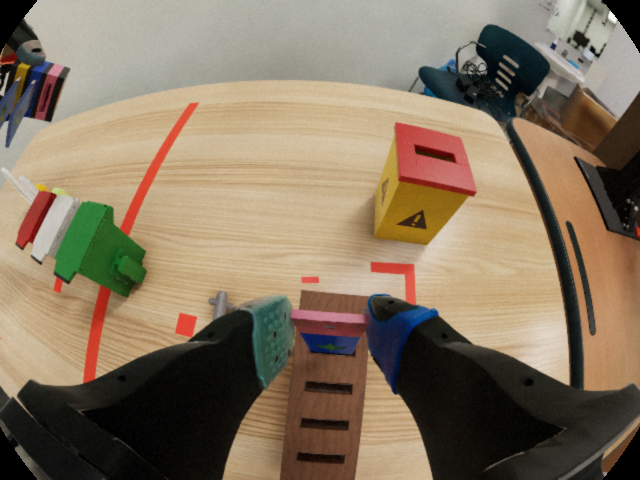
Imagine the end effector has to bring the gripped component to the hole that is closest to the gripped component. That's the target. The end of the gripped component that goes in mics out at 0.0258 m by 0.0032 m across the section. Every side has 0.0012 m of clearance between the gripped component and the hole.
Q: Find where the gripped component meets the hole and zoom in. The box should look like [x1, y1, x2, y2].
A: [290, 290, 390, 390]
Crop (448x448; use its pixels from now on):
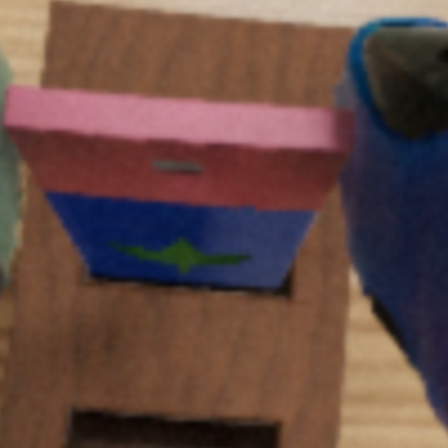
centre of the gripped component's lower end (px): (185, 271)
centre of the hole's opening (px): (187, 269)
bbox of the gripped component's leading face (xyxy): [89, 251, 281, 288]
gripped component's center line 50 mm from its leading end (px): (181, 194)
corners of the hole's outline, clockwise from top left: (83, 236), (293, 254), (289, 299), (78, 282)
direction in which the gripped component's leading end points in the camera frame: [0.05, 0.55, 0.83]
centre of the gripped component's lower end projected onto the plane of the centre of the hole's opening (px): (184, 271)
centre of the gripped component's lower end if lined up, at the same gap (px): (188, 269)
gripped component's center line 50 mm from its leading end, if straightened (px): (224, 256)
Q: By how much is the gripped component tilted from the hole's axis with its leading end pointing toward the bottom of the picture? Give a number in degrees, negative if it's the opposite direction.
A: 7
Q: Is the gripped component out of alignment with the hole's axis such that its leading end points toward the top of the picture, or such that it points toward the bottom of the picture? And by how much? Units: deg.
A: down, 7°
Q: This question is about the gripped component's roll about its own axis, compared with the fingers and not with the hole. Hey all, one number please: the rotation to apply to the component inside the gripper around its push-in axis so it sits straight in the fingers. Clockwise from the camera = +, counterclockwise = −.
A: -6°
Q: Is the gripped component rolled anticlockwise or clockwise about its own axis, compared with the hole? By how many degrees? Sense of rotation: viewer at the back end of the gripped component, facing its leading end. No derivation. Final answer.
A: 0°
